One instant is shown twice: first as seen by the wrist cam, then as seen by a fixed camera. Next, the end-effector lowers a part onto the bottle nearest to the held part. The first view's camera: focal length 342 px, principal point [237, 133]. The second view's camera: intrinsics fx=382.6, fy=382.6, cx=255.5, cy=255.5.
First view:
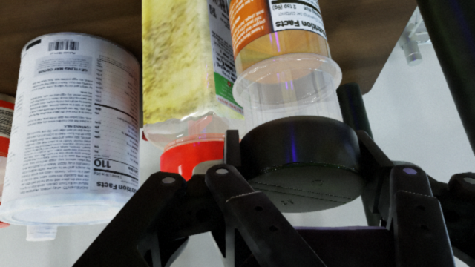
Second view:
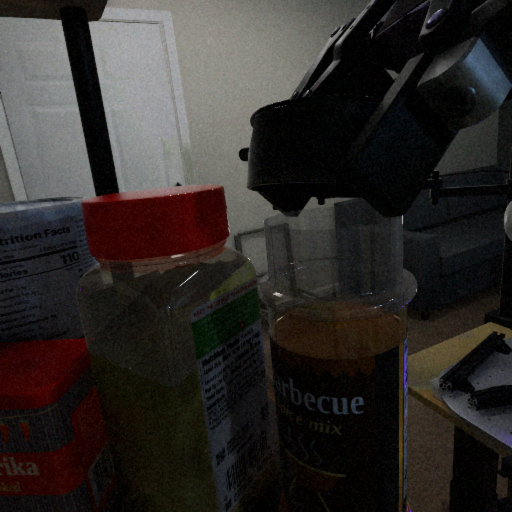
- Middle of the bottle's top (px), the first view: [287, 92]
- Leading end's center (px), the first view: [296, 147]
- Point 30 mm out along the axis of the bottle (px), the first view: [297, 149]
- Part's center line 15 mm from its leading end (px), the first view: [299, 177]
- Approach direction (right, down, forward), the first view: [-0.11, -0.93, 0.36]
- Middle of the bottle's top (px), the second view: [333, 274]
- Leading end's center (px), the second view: [328, 191]
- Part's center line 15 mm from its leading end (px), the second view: [331, 145]
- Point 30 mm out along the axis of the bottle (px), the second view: [330, 188]
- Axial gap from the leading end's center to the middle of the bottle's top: 29.0 mm
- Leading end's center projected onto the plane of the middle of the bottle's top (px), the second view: [332, 274]
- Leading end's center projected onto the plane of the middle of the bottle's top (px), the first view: [286, 93]

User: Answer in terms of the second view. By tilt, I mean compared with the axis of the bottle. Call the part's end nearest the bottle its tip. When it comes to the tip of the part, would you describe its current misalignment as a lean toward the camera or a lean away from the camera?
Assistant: Toward

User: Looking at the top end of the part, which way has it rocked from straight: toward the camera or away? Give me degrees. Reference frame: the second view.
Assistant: Away from the camera, 11°

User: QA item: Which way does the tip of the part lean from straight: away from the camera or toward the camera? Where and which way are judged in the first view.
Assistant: The tip leans 12° away from the camera.
